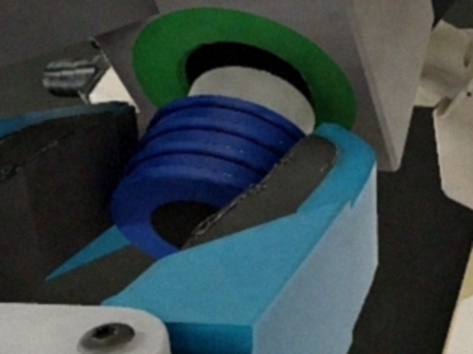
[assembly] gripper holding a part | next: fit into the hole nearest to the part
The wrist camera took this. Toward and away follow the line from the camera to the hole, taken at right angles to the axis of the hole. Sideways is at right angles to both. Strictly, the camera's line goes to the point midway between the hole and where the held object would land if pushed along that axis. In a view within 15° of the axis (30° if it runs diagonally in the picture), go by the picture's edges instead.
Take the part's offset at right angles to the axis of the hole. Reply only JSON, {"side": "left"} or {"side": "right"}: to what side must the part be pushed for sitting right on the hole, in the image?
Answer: {"side": "left"}
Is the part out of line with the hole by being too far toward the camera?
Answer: No
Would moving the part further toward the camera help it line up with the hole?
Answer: Yes
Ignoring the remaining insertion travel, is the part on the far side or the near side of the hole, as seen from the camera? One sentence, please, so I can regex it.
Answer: It is on the far side.
